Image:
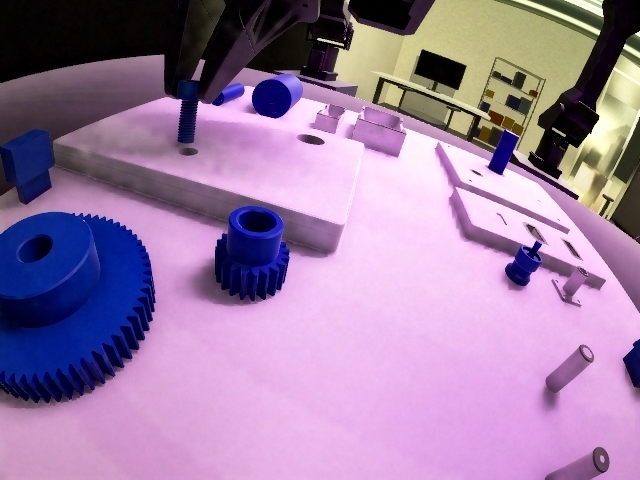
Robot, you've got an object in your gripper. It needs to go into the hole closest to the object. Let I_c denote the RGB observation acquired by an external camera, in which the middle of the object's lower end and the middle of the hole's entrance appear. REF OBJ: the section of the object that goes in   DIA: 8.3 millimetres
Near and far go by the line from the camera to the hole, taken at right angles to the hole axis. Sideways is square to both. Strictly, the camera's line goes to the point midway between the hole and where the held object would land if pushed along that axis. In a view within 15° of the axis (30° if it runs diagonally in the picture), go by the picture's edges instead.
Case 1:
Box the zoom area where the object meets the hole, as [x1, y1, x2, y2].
[140, 80, 240, 180]
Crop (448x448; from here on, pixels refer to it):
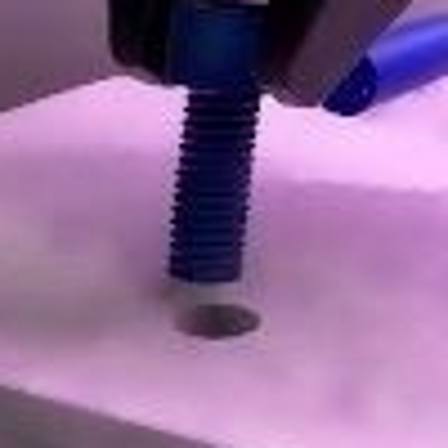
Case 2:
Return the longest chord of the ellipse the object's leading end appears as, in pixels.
77 px
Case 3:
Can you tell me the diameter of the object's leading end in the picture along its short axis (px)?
23 px
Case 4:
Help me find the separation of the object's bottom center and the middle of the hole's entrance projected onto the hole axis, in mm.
1.6 mm
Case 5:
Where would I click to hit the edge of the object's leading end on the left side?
[166, 272]
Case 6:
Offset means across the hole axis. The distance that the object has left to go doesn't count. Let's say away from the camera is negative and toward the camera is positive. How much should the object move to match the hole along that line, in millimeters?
+8.5 mm
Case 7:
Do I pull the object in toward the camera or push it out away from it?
Pull it in toward the camera, 8.5 mm.
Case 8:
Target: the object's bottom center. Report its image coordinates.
[204, 274]
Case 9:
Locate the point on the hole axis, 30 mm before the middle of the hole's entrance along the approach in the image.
[237, 24]
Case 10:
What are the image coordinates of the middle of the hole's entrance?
[215, 319]
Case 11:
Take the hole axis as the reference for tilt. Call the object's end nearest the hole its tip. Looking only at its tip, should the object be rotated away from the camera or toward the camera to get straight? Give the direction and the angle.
Away from the camera, 4°
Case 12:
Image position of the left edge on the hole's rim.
[171, 319]
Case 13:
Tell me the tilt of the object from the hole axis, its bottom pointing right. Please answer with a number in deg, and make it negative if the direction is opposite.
-2
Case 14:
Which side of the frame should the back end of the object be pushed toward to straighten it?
Left
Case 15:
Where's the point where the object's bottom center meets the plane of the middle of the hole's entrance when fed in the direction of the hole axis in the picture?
[204, 289]
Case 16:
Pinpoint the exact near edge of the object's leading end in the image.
[204, 286]
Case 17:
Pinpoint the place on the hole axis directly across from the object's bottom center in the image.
[216, 304]
